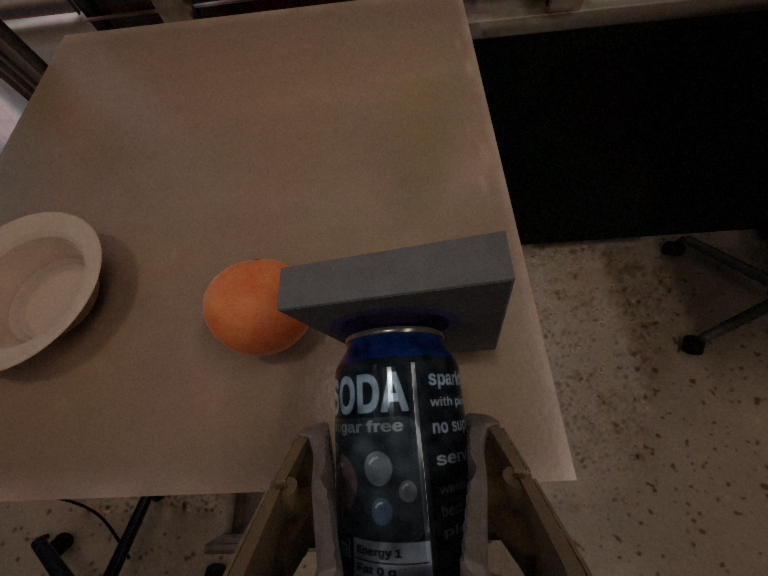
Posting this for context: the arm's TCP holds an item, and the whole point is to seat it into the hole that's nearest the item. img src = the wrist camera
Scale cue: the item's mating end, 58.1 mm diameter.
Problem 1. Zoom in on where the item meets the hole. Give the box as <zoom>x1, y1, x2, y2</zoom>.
<zoom>240, 226, 590, 576</zoom>
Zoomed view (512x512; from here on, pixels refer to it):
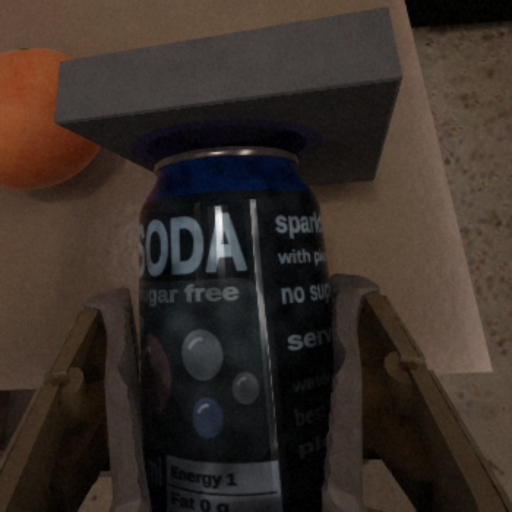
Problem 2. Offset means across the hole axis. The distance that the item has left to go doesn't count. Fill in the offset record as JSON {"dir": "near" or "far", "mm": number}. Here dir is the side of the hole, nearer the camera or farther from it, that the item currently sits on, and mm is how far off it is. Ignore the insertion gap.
{"dir": "far", "mm": 5.2}
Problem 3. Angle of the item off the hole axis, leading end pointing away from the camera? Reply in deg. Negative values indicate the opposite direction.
-1
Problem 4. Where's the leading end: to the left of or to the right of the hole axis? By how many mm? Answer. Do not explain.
0.4 mm left
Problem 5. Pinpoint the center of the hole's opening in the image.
(226, 148)
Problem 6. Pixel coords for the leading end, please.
(225, 163)
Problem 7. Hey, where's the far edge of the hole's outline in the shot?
(226, 166)
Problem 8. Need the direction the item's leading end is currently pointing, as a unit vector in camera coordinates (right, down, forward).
[-0.05, -0.93, 0.36]
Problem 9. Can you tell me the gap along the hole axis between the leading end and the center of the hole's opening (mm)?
4.4
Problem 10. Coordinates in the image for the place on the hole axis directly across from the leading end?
(226, 160)
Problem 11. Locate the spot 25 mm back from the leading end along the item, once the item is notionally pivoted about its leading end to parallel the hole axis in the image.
(229, 231)
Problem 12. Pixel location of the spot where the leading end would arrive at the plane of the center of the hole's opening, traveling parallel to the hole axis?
(225, 152)
